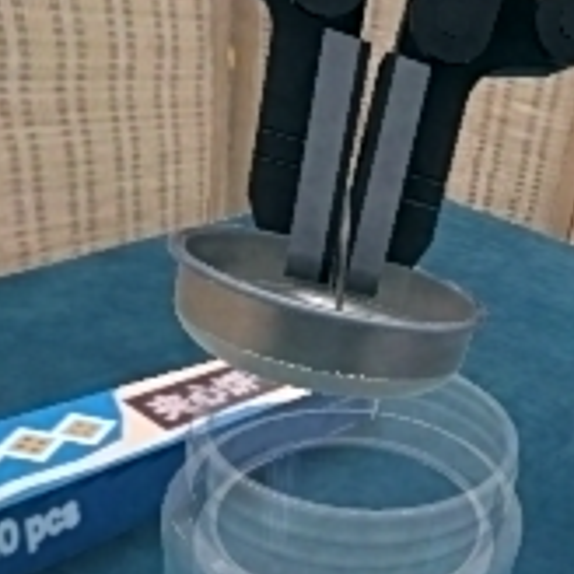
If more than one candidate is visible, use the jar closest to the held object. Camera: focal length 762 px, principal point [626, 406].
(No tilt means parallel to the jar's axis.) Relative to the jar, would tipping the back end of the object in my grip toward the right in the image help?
No
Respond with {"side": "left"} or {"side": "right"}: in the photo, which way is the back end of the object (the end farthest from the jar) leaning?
{"side": "right"}
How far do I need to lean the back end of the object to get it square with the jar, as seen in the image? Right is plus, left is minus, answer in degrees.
-6°
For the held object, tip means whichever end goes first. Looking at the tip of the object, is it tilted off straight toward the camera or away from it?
Toward
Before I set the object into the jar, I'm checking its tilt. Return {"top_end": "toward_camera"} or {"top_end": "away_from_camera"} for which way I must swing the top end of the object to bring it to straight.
{"top_end": "toward_camera"}
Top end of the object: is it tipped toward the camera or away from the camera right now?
away
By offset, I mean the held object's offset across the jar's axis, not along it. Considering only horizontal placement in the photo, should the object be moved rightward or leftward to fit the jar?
It should be moved rightward.
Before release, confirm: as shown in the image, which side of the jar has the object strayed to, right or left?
Left
